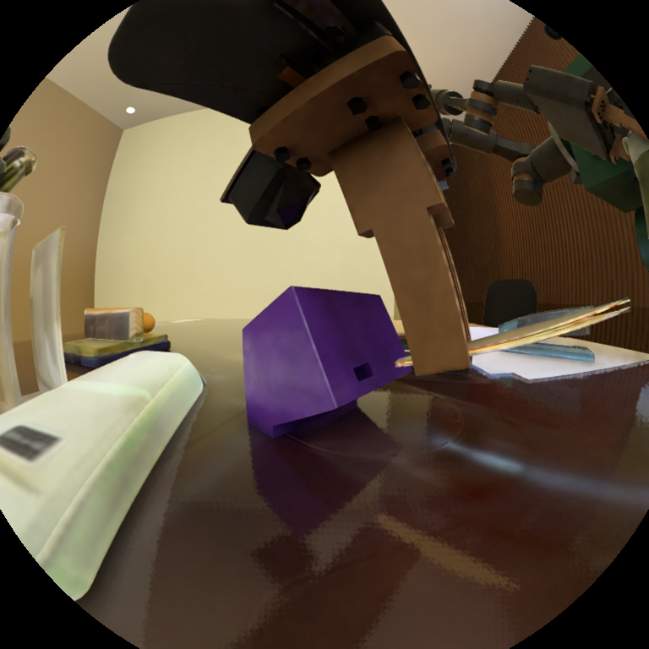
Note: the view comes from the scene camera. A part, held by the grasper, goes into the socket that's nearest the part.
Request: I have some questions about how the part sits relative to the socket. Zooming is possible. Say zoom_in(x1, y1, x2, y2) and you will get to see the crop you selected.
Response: zoom_in(310, 240, 530, 460)
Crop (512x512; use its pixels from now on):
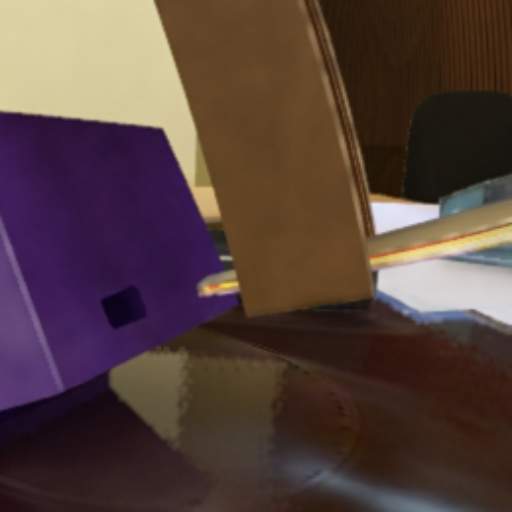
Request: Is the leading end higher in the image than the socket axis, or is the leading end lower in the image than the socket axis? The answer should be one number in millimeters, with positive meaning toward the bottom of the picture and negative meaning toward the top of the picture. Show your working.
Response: Leading end at (204, 286), socket at (124, 306)
Gap along the axis ≈ 12.5 mm
Pushed straight in, it lands at (127, 317)
Its miss has a component of 11.9 px toward the bottom of the picture
Scale that way ≈ 7.27 px/mm
Offset = 11.9 / 7.27 = 1.6 mm
Final answer: 1.6
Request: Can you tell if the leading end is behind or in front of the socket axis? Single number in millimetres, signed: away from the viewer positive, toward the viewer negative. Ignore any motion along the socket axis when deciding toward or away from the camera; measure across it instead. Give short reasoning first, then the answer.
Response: Leading end at (204, 286), socket at (124, 306)
Gap along the axis ≈ 12.5 mm
Pushed straight in, it lands at (127, 317)
Its miss has a component of 1.3 px toward the viewer
Scale that way ≈ 4.13 px/mm
Offset = 1.3 / 4.13 = 0.3 mm
Final answer: -0.3
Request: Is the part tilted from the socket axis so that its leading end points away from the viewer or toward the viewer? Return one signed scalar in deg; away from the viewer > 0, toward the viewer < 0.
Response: -1
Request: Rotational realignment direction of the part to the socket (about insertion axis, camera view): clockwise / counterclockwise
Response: clockwise
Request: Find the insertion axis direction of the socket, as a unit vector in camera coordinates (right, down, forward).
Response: [-0.67, 0.42, 0.60]
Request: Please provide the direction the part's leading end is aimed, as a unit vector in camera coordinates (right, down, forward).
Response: [-0.74, 0.23, 0.63]
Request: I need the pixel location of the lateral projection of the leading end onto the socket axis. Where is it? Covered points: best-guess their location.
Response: (200, 273)
